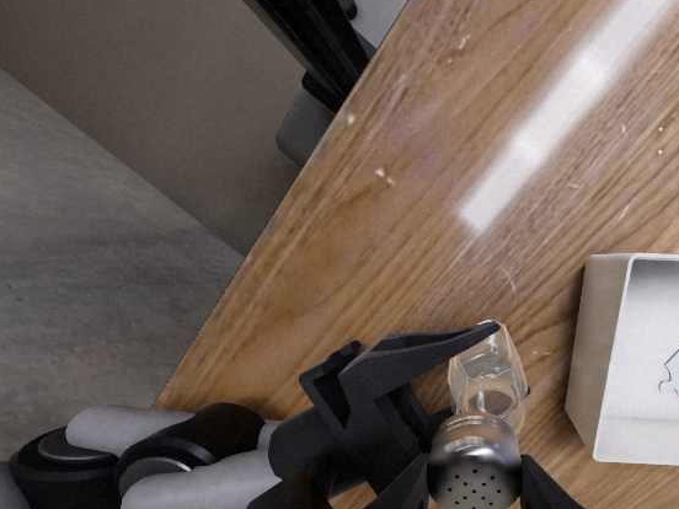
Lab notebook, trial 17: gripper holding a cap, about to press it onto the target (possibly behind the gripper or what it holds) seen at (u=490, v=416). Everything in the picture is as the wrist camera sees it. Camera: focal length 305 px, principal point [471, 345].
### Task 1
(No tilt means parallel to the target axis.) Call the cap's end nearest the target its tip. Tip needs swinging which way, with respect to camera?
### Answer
Away from the camera.
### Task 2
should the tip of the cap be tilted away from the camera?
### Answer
yes
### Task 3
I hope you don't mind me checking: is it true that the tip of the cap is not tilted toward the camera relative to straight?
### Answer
No
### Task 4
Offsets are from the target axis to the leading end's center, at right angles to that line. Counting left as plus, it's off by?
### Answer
7 mm
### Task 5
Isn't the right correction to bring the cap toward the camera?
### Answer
Yes
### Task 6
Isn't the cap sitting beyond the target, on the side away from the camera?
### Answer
Yes
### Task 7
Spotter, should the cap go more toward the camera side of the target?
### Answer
Yes
